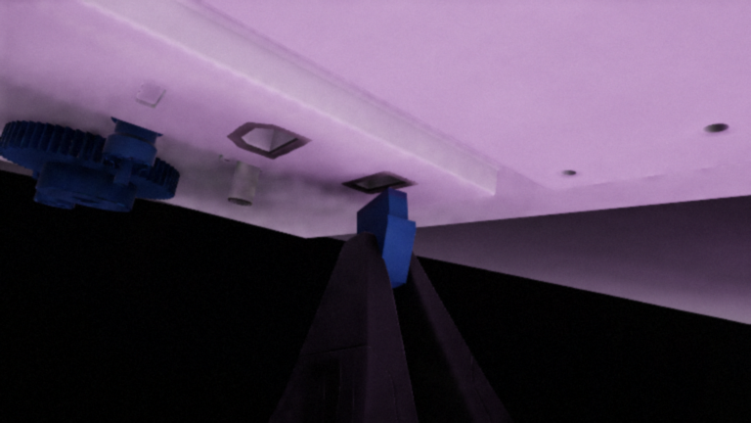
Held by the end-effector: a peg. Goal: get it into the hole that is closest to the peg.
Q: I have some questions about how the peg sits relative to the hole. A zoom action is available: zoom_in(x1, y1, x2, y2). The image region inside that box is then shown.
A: zoom_in(320, 150, 460, 290)
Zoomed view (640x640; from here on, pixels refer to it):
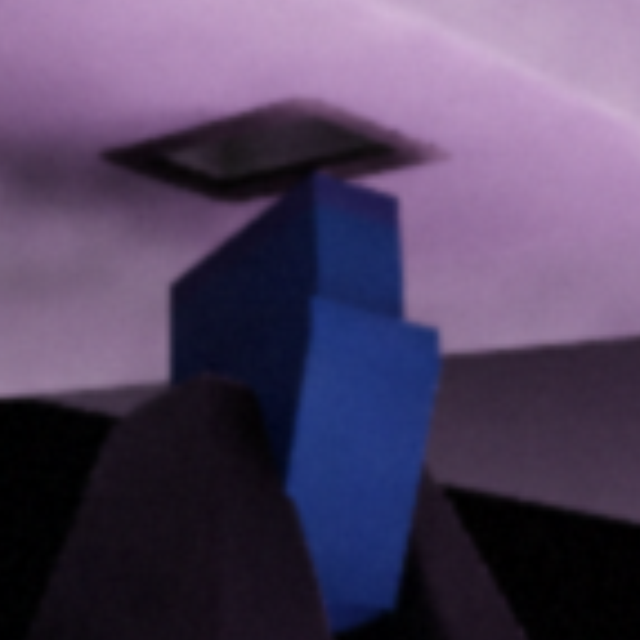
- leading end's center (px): [279, 242]
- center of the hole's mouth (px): [264, 156]
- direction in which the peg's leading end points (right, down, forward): [-0.02, -0.90, 0.44]
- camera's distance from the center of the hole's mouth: 12.7 cm
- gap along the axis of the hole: 5.5 mm
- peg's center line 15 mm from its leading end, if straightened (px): [246, 462]
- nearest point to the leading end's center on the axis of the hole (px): [252, 235]
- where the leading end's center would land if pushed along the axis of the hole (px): [291, 163]
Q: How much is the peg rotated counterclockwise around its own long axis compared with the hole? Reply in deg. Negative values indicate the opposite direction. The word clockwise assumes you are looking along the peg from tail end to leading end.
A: 7.9
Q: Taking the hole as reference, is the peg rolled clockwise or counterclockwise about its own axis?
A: counterclockwise
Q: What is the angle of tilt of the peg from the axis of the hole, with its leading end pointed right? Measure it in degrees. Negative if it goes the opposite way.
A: -8.9
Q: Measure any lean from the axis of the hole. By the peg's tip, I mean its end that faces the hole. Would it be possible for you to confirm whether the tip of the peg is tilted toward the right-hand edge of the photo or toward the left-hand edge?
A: It is tilted toward the left-hand edge.
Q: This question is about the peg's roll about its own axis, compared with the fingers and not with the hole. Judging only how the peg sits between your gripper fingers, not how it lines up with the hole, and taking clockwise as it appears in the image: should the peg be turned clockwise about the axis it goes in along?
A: Yes
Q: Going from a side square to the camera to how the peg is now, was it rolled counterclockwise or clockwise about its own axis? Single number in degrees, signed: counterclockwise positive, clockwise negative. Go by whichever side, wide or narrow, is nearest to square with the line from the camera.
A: -33.0
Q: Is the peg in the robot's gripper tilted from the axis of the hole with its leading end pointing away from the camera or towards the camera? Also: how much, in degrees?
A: away, 12.5°
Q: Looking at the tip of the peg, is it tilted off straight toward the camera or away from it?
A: Away
